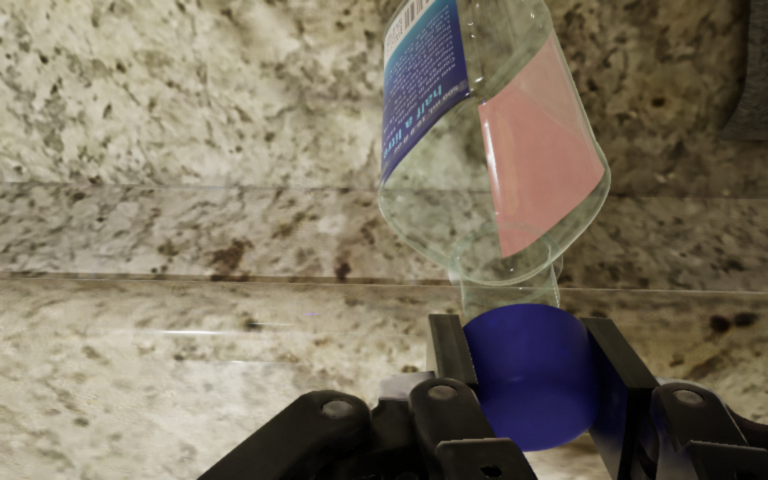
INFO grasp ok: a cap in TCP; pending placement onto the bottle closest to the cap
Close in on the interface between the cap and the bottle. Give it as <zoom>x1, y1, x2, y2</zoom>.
<zoom>390, 150, 700, 460</zoom>
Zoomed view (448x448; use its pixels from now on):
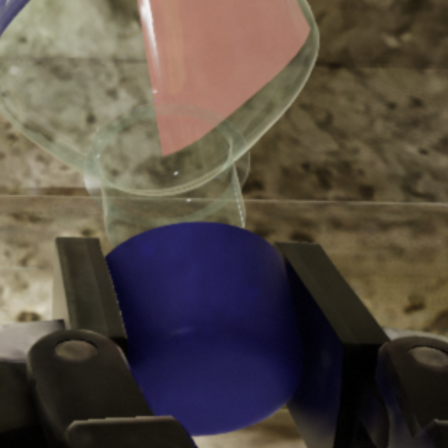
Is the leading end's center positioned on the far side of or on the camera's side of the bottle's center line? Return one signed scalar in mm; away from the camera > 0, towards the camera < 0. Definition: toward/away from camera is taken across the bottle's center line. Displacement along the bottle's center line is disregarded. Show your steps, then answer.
Leading end at (187, 285), bottle at (175, 223)
Gap along the axis ≈ 21.1 mm
Pushed straight on, it lands at (171, 192)
Its miss has a component of 30.8 px towards the camera
Scale that way ≈ 3.85 px/mm
Offset = 30.8 / 3.85 = 8.0 mm
Answer: -8.0
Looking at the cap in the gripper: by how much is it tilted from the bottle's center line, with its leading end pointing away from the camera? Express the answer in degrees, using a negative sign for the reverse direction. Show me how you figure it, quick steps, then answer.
If it were straight, the cap would be seen about 51° from end-on
It's seen about 52° from end-on
Its back end leans 52 - 51 = 1° away from the camera, so its leading end points towards the camera
Answer: -1
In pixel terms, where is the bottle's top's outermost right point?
(246, 212)
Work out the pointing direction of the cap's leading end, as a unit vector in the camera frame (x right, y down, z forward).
[0.01, -0.68, 0.73]
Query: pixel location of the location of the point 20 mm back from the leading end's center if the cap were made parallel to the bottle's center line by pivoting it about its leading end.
(204, 391)
